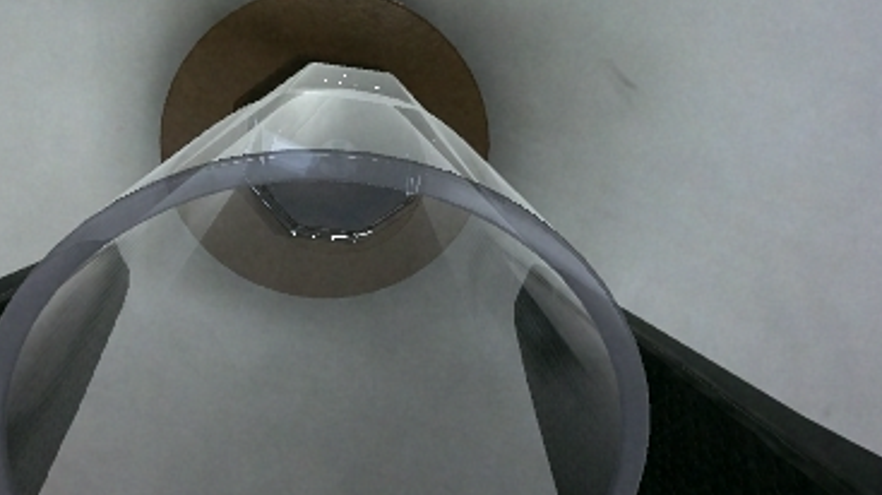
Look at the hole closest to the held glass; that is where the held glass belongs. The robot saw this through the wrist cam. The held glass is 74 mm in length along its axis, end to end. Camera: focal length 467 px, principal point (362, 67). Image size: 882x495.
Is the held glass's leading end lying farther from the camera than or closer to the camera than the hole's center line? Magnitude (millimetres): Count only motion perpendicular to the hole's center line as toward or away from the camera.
Closer, 0.8 mm

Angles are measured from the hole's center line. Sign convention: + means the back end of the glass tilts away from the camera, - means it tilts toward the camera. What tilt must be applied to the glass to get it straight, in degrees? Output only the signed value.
-2

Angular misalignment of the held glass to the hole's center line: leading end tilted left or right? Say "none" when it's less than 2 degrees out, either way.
none
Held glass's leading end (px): (338, 156)
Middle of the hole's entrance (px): (325, 153)
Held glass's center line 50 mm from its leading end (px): (329, 295)
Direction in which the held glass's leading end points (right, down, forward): [-0.02, -0.22, 0.98]
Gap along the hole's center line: 3.3 mm
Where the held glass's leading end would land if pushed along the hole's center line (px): (338, 151)
